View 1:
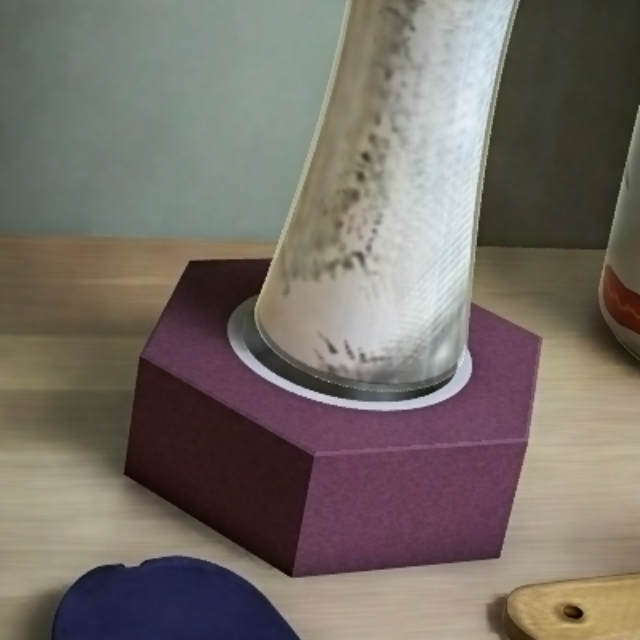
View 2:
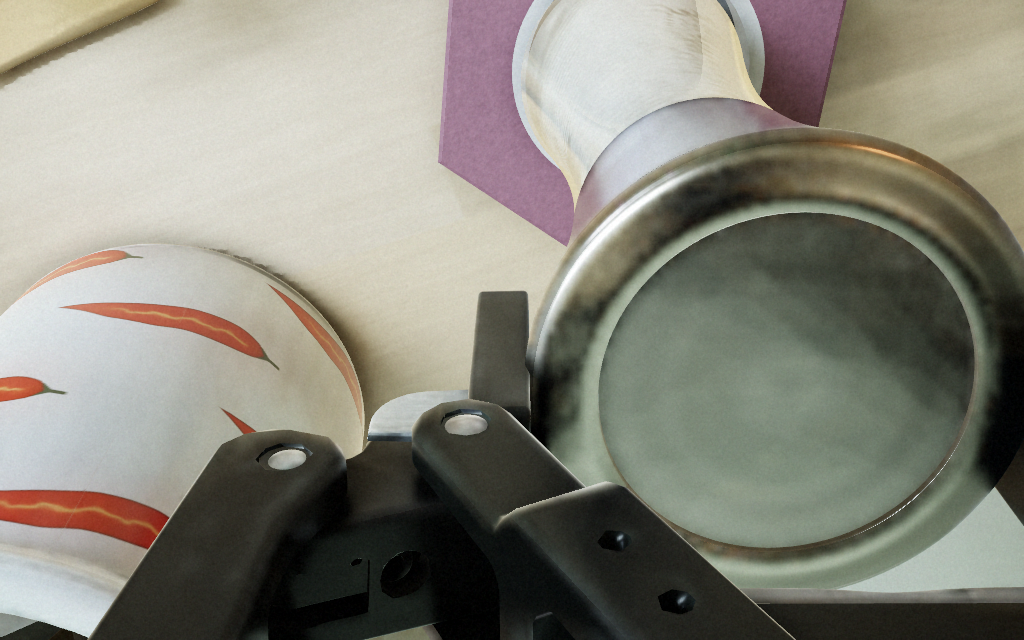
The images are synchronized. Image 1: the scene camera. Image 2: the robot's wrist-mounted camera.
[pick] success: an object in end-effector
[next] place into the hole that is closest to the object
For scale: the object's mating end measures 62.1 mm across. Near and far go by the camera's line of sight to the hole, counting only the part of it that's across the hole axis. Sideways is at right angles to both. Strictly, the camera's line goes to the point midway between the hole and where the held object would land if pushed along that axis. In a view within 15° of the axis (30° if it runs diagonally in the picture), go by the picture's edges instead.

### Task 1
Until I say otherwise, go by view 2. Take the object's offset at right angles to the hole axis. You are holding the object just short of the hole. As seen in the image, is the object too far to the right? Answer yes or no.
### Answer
No

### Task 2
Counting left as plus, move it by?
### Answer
-3 mm

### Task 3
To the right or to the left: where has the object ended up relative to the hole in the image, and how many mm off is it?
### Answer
To the left, 3 mm

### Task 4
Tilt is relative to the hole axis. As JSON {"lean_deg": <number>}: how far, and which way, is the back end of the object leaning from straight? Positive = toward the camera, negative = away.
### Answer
{"lean_deg": 3}

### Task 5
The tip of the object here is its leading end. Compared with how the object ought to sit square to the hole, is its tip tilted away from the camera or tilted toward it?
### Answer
Away from the camera

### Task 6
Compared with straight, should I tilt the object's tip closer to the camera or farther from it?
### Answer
Closer to the camera.
